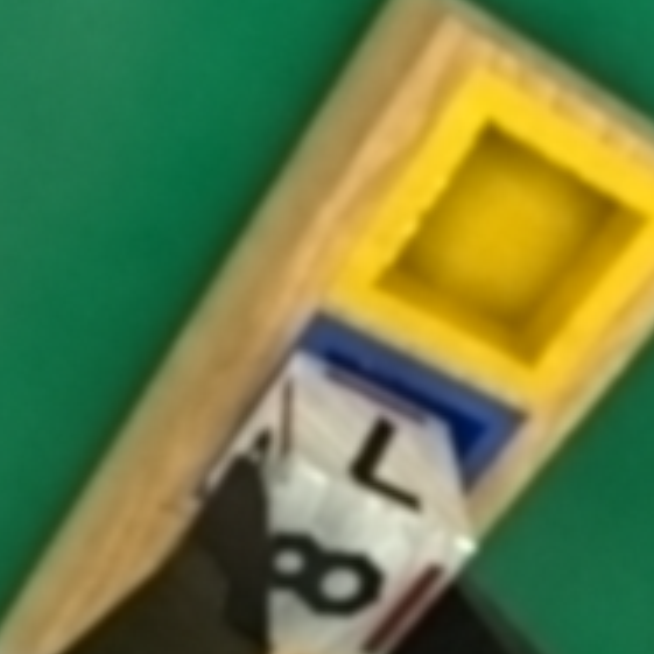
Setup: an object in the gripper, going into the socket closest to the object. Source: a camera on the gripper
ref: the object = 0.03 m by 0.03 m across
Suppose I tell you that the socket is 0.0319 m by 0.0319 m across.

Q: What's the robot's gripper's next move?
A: Shift the object 6 mm right and 3 mm away from the camera. Then guide it straight in.

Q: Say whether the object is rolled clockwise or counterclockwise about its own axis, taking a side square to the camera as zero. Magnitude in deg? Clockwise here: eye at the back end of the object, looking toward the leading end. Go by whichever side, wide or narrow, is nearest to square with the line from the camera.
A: 33 deg clockwise

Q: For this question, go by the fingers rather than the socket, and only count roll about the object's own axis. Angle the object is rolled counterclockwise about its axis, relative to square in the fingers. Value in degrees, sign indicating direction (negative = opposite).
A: 0
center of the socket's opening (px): (360, 455)
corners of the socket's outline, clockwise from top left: (328, 348), (486, 425), (389, 550), (234, 486)
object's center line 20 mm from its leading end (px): (330, 531)
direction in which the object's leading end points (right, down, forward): [-0.08, -0.40, 0.91]
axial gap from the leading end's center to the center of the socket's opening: 1 mm
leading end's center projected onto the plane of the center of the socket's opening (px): (327, 447)
